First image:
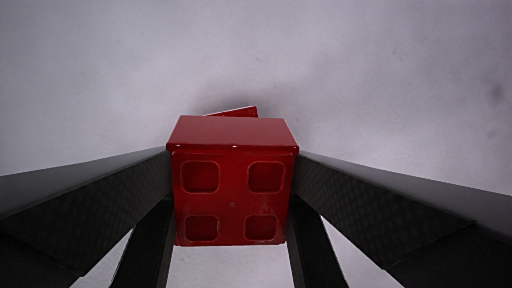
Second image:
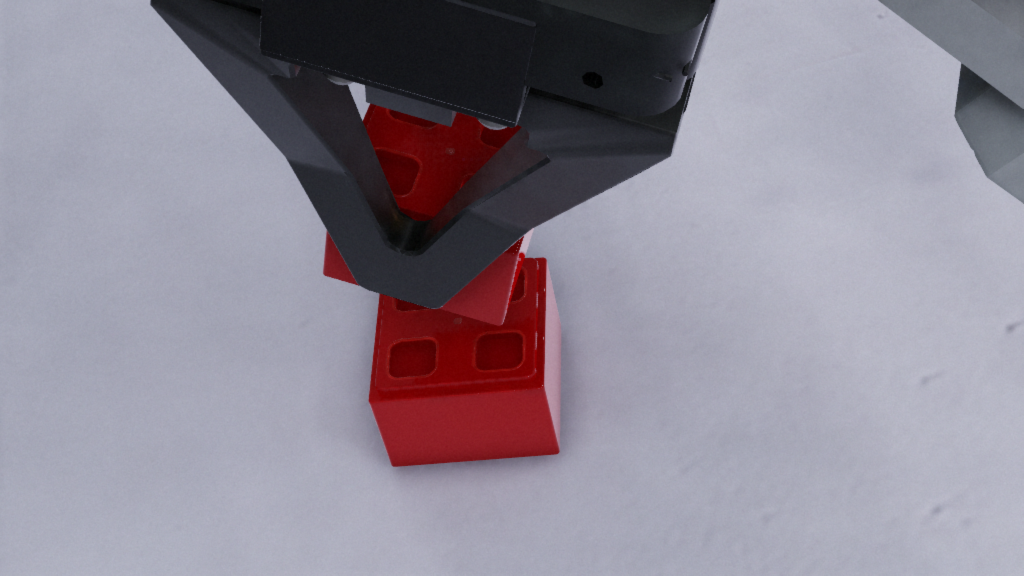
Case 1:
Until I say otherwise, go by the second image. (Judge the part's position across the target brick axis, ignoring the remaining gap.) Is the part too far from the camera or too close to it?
Too far from the camera, by 1.7 mm.

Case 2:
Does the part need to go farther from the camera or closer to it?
Closer to the camera, by 1.7 mm.

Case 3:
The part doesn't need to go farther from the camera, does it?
No, it doesn't.

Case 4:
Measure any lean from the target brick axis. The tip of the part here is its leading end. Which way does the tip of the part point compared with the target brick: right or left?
Left

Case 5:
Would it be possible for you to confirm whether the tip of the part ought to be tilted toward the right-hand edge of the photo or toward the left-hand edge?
It ought to be tilted toward the right-hand edge.

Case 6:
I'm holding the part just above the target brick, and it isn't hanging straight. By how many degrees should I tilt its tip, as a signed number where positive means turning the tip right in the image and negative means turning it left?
16°

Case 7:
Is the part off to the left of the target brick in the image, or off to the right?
It's off to the right.

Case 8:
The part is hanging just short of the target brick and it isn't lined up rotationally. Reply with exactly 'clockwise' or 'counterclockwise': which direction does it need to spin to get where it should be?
counterclockwise

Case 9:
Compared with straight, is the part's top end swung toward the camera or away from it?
The top end is swung toward the camera.

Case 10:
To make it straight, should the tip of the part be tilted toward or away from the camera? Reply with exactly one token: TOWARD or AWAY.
TOWARD

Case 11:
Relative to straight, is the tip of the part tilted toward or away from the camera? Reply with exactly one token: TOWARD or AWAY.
AWAY
